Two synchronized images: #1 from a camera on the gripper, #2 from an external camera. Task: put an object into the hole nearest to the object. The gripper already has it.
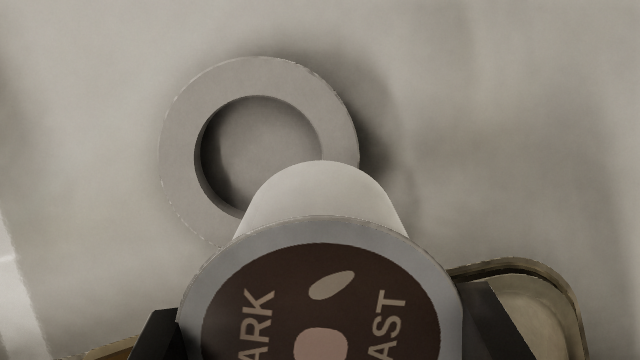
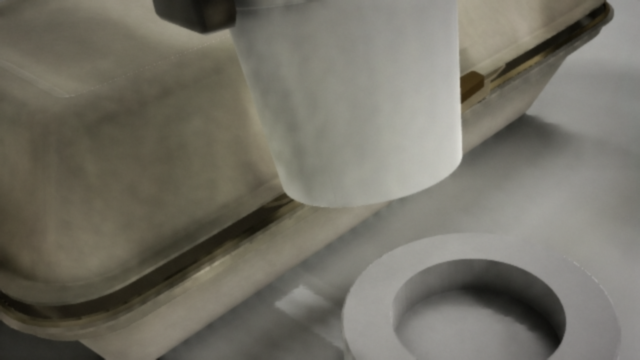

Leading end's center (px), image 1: (320, 229)
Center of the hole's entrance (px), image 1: (258, 159)
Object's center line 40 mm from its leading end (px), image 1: (320, 333)
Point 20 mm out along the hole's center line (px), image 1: (250, 171)
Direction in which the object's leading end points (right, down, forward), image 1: [0.00, -0.40, 0.92]
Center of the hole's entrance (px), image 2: (476, 313)
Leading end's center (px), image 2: (371, 167)
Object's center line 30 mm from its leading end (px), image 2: (343, 22)
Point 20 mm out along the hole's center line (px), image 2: (478, 244)
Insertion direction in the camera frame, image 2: [0.09, 0.84, 0.54]
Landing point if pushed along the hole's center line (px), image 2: (381, 320)
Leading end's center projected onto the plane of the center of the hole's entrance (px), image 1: (320, 193)
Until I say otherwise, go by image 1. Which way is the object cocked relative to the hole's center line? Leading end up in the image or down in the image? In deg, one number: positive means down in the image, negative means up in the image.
-13
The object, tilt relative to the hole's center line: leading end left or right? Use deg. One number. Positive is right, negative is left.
0
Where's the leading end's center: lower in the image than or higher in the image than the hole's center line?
Lower
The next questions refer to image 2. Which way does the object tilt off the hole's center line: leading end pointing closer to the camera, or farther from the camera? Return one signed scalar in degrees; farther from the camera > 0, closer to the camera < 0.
-10
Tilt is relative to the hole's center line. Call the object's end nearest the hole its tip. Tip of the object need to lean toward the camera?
No
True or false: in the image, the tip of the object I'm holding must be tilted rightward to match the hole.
False
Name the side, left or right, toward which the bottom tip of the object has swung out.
right
